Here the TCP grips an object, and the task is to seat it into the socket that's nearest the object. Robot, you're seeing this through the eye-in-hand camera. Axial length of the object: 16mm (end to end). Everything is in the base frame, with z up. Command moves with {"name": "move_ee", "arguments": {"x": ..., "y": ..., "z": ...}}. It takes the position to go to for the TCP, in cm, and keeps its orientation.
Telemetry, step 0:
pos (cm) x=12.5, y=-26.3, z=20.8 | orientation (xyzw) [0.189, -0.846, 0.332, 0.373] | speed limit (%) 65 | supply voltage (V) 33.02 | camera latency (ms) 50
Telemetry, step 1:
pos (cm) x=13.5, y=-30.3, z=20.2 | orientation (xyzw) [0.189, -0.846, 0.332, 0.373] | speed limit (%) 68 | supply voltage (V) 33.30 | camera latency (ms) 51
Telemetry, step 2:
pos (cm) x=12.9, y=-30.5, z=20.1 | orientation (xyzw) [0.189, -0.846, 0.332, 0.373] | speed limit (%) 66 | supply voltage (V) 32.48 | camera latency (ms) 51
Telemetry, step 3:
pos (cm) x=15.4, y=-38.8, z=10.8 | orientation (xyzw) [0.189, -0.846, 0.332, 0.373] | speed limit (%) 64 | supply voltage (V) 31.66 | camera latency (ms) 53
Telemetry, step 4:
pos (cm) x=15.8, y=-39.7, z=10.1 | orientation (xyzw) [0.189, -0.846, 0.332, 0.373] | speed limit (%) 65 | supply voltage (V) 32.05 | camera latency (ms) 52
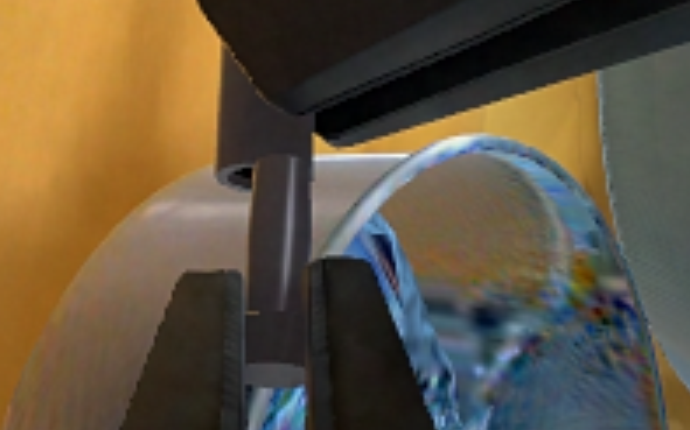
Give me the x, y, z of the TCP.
x=15.8, y=-39.7, z=10.1
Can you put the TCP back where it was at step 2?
{"name": "move_ee", "arguments": {"x": 12.9, "y": -30.5, "z": 20.1}}
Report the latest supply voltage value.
32.05 V
